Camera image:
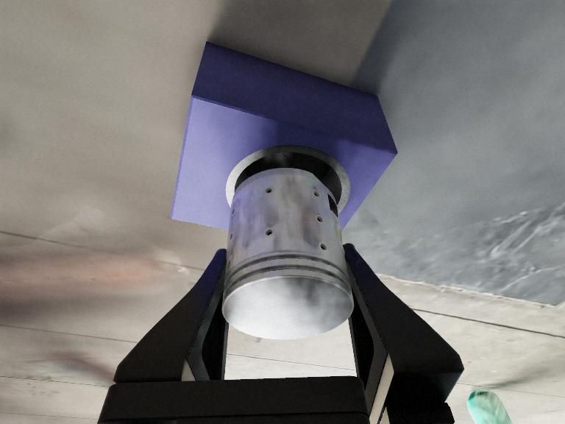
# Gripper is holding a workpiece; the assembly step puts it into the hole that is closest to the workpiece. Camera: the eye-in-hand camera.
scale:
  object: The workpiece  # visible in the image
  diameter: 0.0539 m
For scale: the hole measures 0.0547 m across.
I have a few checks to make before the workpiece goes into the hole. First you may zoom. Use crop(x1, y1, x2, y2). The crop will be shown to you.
crop(190, 110, 440, 360)
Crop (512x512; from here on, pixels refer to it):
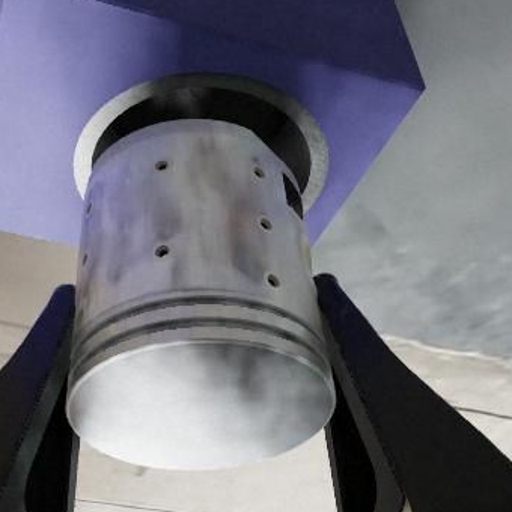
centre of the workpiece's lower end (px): [191, 200]
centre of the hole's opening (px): [201, 173]
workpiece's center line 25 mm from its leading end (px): [195, 279]
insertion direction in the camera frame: [-0.02, -0.74, 0.67]
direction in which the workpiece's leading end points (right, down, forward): [-0.03, -0.74, 0.68]
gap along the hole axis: 3.8 mm
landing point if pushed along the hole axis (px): [191, 189]
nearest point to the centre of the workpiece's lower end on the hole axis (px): [201, 184]
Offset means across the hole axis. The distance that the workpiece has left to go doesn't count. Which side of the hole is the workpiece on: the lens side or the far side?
the far side
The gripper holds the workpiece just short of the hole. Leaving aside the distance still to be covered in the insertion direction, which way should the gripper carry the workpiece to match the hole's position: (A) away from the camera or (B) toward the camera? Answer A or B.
B
